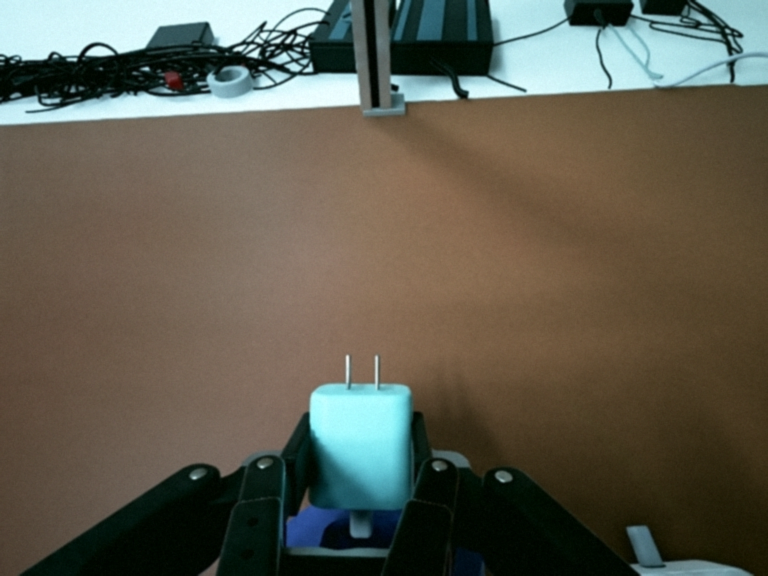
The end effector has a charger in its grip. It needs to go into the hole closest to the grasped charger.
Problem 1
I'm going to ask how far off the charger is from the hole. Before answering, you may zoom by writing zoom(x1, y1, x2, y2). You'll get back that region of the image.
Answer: zoom(170, 206, 540, 576)
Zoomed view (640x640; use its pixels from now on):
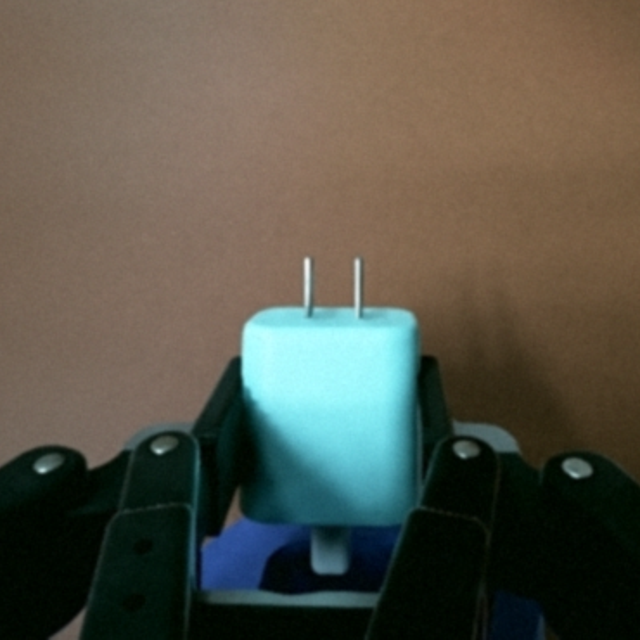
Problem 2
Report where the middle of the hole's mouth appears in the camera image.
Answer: [352, 575]
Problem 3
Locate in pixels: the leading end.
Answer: [330, 570]
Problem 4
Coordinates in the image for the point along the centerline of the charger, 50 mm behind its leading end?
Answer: [333, 356]
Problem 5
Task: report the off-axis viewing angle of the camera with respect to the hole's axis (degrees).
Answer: 57.6 deg
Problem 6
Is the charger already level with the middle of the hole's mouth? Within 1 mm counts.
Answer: yes
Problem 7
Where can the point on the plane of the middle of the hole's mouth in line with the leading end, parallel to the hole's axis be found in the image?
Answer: [331, 572]
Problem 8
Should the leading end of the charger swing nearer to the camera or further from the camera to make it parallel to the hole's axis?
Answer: further
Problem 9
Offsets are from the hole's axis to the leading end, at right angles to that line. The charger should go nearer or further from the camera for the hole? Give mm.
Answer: Nearer, 2 mm.
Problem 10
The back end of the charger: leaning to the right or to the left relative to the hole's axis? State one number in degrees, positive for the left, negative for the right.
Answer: -4.3
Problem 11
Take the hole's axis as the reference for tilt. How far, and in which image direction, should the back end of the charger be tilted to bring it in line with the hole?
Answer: 4.3° to the left
